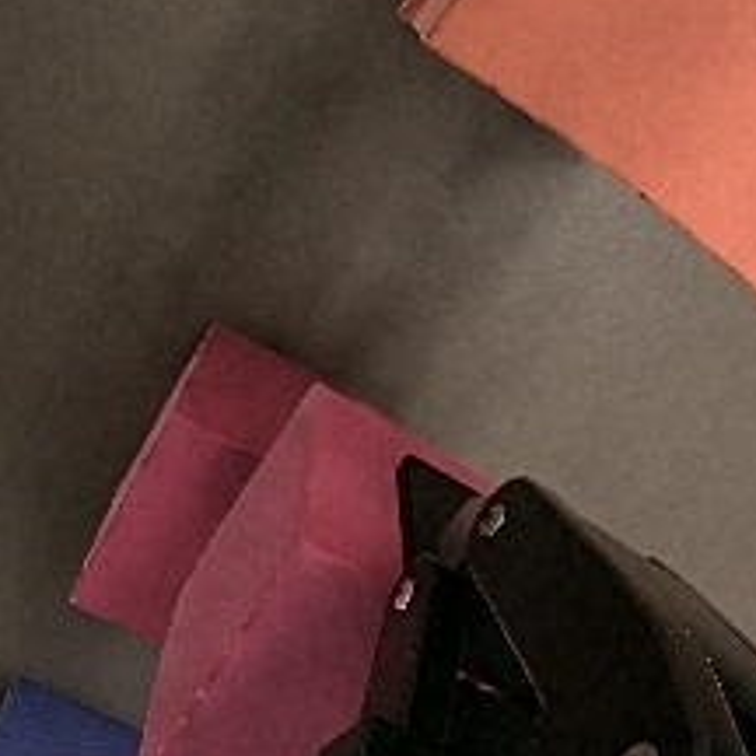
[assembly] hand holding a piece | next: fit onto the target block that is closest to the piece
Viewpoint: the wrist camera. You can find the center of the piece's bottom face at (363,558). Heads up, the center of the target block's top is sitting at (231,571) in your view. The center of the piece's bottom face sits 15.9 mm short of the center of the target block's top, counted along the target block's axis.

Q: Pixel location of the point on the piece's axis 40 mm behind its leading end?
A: (360,687)
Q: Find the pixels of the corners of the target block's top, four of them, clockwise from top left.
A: (171,409), (412,538), (282,703), (66,603)
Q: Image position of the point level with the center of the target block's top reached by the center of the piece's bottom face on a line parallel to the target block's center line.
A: (363,517)
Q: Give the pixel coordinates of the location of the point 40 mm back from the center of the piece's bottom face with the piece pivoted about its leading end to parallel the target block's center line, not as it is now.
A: (363,687)
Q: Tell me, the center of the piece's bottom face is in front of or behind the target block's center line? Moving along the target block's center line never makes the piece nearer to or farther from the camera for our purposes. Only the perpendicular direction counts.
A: In front
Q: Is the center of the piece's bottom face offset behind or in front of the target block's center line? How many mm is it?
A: In front, 18.0 mm
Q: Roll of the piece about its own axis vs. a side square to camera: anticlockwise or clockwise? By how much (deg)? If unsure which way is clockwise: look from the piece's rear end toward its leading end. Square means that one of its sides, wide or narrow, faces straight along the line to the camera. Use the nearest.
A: Clockwise, 31 degrees
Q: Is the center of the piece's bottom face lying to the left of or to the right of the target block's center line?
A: Right
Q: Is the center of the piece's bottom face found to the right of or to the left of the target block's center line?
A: Right
